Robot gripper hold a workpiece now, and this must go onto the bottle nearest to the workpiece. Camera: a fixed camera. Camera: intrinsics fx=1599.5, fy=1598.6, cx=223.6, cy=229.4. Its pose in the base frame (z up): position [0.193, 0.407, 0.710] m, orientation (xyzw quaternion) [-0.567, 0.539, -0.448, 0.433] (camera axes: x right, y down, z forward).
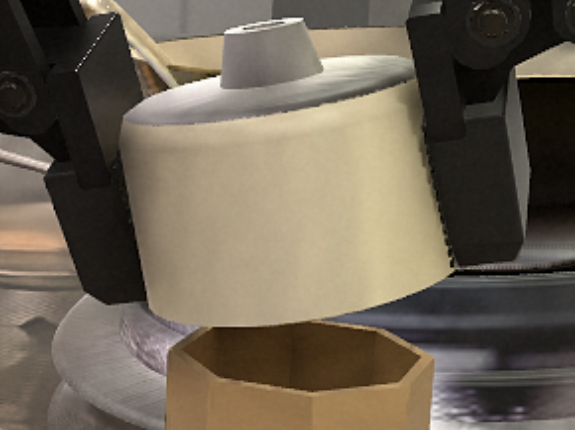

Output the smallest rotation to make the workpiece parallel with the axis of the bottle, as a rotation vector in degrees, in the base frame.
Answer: [12, 1, 0]

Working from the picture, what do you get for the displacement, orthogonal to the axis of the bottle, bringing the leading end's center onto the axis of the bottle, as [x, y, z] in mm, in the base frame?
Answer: [0.3, 0.1, 0.0]

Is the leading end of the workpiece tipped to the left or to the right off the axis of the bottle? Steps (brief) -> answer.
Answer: Leading end at [306, 286]
30 mm back along its center line: [264, 32]
If it were straight, that would be at [320, 29]
The difference has a component of 55.6 px to the left
At about 8.88 px/mm, that's 55.6 / 8.88 = 6.3 mm
Its top leans asin(6.3 / 30) = 12° that way, so its leading end points to the right
Answer: Right

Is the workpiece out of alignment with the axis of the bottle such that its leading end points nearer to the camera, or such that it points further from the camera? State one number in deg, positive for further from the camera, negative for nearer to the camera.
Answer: 1
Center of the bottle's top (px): [301, 352]
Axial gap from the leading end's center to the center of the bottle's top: 8.3 mm
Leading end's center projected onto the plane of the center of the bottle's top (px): [302, 353]
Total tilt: 12°
